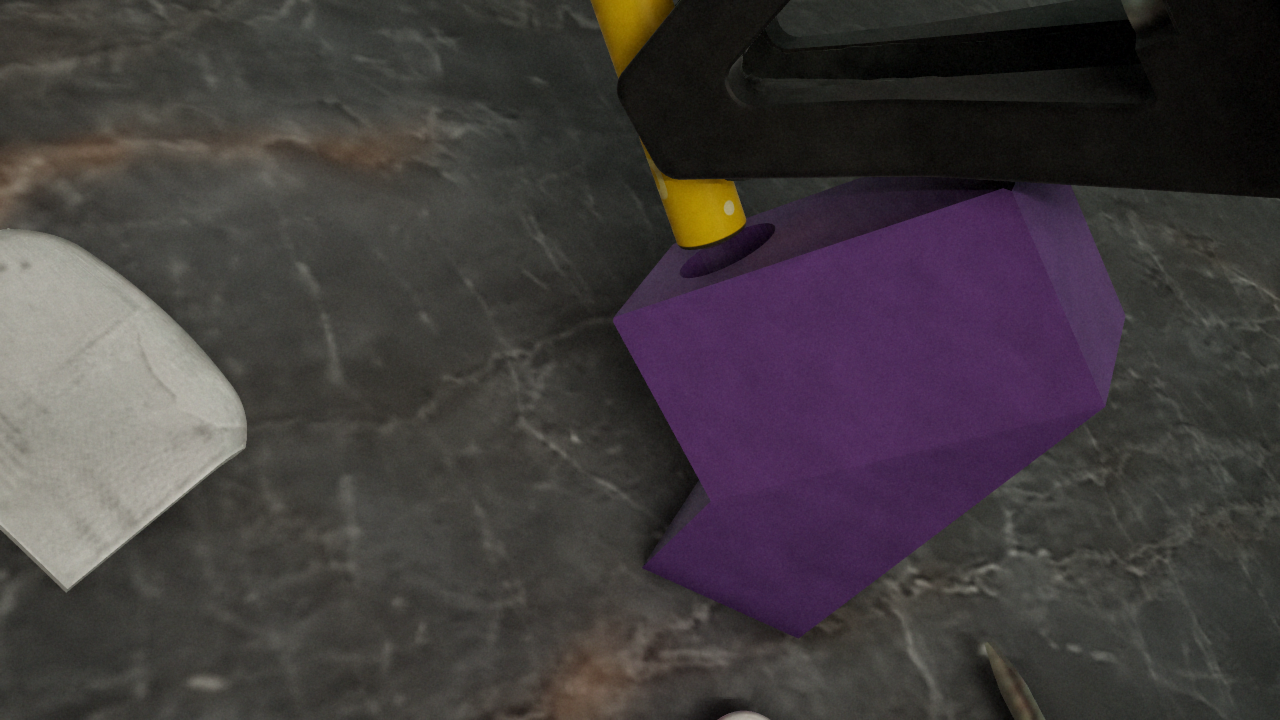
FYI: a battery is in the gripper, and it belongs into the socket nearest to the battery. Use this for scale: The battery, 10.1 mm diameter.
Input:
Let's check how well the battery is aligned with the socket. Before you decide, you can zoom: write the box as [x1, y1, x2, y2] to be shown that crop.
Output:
[460, 0, 910, 450]
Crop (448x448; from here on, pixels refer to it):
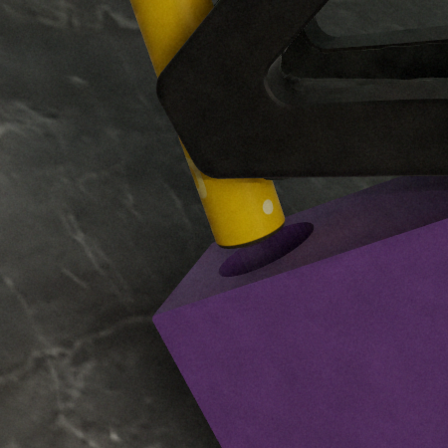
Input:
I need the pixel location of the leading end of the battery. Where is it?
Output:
(253, 238)
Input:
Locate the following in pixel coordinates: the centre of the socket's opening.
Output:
(265, 249)
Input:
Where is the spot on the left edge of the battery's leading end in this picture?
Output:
(219, 251)
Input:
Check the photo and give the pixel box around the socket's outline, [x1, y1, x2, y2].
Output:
[218, 222, 313, 276]
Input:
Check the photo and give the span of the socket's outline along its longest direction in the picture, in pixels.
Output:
106 px
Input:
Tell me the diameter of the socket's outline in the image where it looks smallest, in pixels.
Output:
28 px
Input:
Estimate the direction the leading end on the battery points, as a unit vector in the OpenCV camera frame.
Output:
[0.33, 0.87, 0.36]
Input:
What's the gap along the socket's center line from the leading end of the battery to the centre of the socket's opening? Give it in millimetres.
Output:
3.1 mm
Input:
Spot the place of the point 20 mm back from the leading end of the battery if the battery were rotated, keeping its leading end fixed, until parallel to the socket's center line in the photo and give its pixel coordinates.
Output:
(188, 110)
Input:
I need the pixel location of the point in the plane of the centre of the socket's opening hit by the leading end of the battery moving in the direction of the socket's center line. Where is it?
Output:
(263, 257)
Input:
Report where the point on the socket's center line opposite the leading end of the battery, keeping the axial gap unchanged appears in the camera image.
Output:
(256, 230)
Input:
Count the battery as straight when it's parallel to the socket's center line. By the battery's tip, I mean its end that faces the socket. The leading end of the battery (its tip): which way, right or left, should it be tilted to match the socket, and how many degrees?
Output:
Right, 8°
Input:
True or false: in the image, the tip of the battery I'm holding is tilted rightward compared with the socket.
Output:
False
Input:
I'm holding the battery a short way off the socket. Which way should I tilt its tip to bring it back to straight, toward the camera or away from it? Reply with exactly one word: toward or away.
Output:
toward
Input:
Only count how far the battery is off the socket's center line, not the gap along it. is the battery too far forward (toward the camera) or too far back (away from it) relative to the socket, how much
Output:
too far forward, 3.2 mm
